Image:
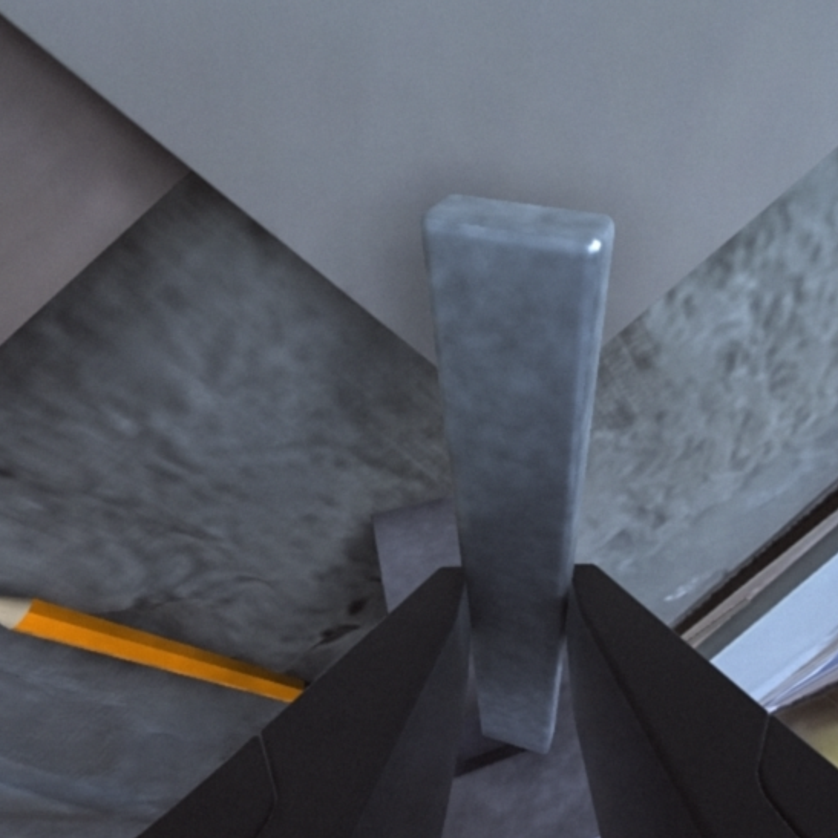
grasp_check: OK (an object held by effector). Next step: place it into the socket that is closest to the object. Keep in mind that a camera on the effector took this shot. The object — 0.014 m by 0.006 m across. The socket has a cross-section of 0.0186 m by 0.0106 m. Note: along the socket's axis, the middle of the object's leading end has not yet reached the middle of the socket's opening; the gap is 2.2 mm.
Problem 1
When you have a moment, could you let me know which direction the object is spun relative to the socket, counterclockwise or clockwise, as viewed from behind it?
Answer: Clockwise
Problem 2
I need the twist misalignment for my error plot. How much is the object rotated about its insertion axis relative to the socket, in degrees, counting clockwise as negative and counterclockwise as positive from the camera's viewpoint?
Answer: -36°
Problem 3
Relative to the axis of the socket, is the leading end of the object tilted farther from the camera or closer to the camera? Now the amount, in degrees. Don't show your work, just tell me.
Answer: 1 deg farther
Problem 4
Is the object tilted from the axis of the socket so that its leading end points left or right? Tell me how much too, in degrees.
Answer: 1 deg left
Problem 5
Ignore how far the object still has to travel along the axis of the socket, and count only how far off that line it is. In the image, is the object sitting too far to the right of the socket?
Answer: Yes
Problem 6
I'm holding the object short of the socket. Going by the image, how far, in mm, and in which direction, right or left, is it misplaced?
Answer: 6 mm, right
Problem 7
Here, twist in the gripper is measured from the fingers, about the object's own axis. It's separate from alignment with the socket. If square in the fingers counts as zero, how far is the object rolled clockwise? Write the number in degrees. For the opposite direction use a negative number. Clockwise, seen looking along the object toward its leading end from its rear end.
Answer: 18
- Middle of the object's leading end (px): [518, 731]
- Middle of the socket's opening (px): [488, 736]
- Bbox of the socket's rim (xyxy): [438, 697, 539, 780]
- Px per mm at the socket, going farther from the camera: 5.0
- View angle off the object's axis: 20 deg
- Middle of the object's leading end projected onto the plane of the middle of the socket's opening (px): [518, 735]
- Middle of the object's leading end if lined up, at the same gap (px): [487, 732]
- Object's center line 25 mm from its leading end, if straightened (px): [514, 673]
